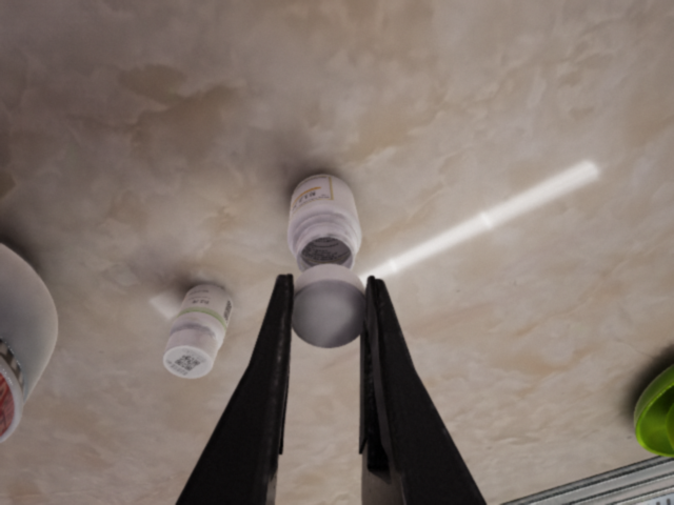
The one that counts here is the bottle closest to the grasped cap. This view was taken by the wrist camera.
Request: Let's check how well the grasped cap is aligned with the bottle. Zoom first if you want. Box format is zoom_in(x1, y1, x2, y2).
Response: zoom_in(250, 190, 420, 360)
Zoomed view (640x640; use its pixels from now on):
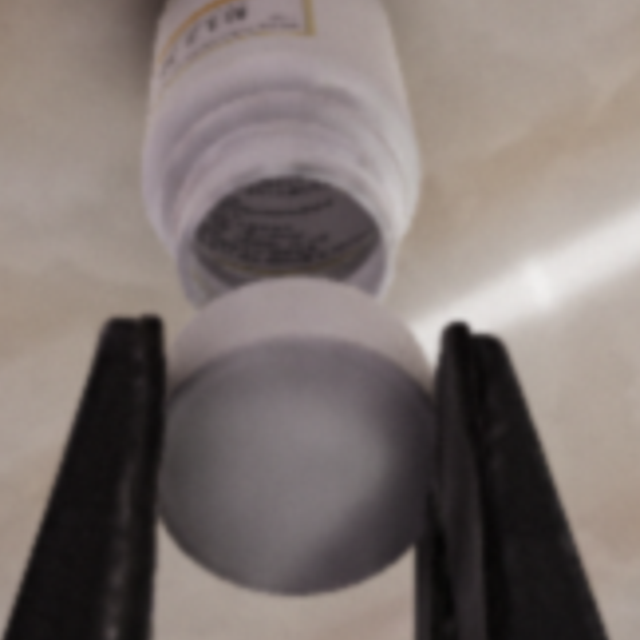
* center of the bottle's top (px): (287, 263)
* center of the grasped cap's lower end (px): (294, 405)
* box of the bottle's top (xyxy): [176, 166, 395, 351]
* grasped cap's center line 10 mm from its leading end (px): (298, 457)
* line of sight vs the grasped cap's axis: 29°
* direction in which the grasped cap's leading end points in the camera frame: [-0.05, -0.37, 0.93]
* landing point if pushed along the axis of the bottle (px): (288, 303)

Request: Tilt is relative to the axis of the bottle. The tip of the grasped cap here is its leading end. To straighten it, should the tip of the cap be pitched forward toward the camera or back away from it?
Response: The tip should be pitched forward toward the camera.

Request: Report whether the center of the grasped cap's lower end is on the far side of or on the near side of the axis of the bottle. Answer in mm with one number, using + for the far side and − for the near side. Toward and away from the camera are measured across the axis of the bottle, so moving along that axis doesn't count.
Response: 5.3

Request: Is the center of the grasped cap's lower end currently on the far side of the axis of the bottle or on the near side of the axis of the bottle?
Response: far side
